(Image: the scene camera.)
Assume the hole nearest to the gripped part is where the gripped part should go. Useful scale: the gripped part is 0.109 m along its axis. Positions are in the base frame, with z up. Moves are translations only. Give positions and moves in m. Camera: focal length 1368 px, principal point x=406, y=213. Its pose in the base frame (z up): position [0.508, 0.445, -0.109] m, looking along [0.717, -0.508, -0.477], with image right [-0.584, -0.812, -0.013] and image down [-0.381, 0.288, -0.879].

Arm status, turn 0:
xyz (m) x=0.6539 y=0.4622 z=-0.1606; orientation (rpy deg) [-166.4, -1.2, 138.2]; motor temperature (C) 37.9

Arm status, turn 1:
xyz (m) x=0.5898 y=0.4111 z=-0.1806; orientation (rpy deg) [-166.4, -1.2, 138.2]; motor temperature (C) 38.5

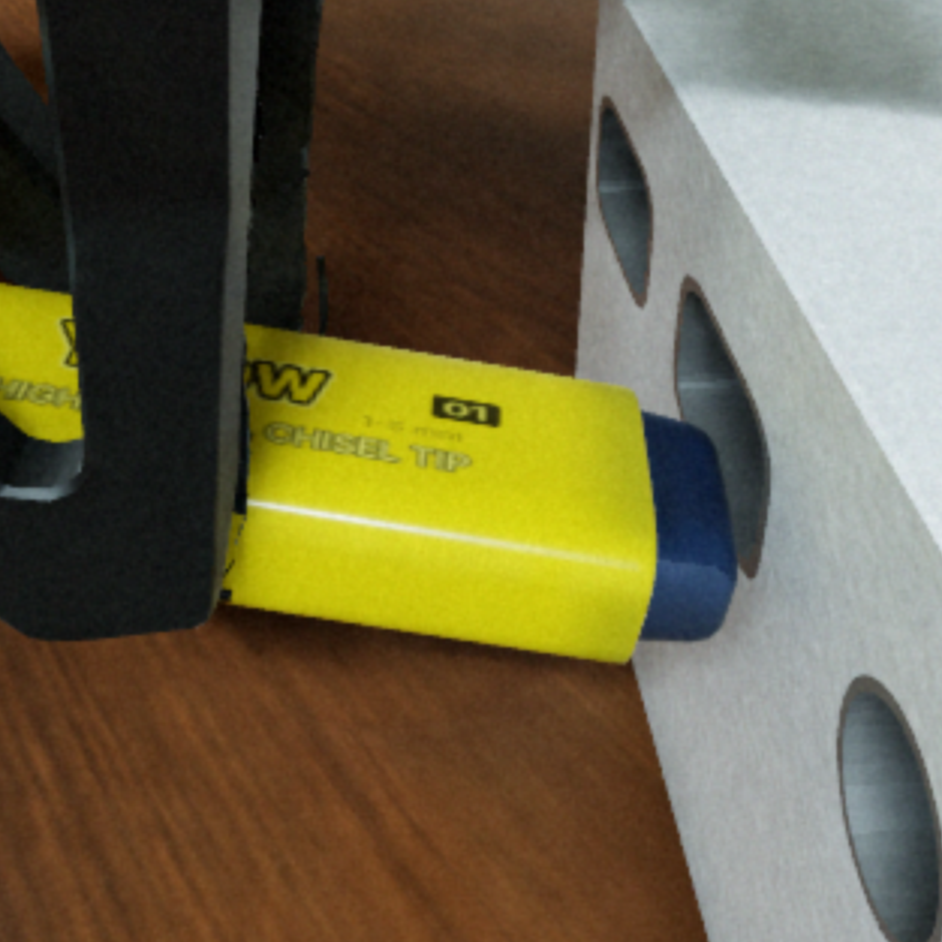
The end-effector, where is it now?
x=0.5898 y=0.4111 z=-0.1806
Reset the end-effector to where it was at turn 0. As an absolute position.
x=0.6539 y=0.4622 z=-0.1606
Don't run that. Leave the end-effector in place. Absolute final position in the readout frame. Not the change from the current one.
x=0.5898 y=0.4111 z=-0.1806
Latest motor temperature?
38.5 C
